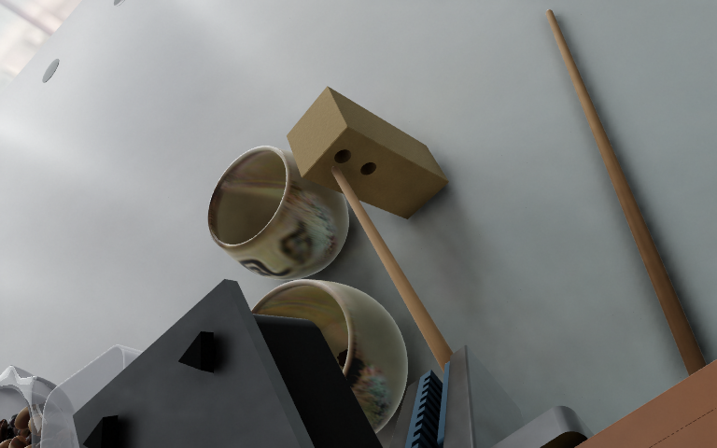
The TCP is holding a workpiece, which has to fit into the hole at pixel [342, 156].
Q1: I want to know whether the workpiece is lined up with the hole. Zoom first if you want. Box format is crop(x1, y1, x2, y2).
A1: crop(270, 130, 370, 230)
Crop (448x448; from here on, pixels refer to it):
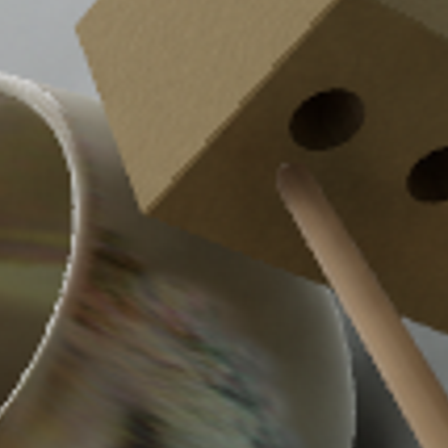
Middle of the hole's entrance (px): [327, 120]
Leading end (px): [288, 170]
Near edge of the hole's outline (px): [316, 93]
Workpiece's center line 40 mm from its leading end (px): [434, 418]
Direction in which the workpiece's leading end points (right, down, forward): [-0.37, -0.65, 0.67]
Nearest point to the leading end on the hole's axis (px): [333, 133]
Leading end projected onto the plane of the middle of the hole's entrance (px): [282, 156]
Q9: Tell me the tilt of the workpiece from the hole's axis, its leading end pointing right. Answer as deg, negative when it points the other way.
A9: -5
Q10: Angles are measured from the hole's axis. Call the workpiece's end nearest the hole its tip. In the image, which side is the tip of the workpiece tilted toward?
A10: Left
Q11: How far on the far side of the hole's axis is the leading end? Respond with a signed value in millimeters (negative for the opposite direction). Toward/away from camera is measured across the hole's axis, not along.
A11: 2.2
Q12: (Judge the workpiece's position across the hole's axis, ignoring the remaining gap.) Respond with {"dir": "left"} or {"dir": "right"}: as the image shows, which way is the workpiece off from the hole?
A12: {"dir": "left"}
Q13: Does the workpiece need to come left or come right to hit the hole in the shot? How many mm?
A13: Right, 5.9 mm
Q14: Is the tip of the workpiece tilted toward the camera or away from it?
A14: away
